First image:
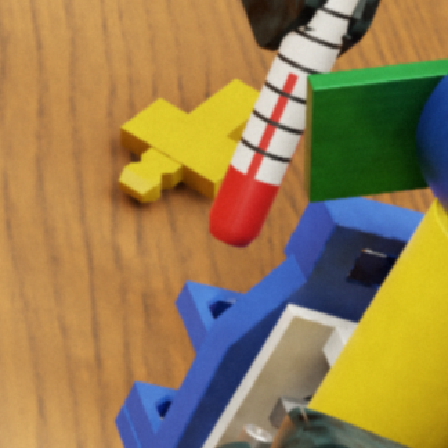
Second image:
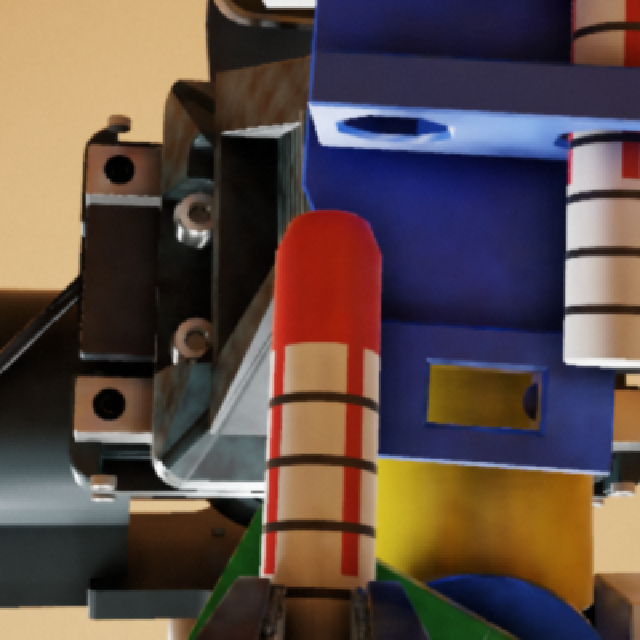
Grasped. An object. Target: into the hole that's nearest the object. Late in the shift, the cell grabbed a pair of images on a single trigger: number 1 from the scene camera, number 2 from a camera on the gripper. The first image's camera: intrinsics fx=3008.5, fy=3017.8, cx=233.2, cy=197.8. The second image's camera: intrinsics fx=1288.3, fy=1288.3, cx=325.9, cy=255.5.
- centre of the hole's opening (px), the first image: (238, 317)
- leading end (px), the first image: (227, 239)
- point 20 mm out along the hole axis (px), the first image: (292, 219)
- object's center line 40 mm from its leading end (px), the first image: (324, 14)
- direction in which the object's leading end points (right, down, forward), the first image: [-0.39, 0.90, 0.21]
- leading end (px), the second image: (330, 222)
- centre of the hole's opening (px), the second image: (395, 129)
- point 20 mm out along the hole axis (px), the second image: (384, 347)
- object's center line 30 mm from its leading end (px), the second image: (317, 579)
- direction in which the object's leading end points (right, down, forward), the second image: [0.03, -0.94, 0.34]
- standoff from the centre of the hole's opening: 10 mm
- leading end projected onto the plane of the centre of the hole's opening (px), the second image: (336, 110)
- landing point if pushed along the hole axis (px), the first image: (201, 287)
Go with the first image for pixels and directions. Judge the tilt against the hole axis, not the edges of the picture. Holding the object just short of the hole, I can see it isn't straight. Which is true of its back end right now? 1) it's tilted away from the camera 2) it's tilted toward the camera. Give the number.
1
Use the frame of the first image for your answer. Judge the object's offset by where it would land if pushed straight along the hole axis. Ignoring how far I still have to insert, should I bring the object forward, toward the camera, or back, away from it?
I should bring it forward.
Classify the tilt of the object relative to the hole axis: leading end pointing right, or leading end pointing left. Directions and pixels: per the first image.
right
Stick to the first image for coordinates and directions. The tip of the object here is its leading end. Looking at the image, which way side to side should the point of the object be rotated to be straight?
Left
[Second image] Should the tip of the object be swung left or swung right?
It should be swung right.
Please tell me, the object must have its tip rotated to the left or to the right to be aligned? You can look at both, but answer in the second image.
To the right.
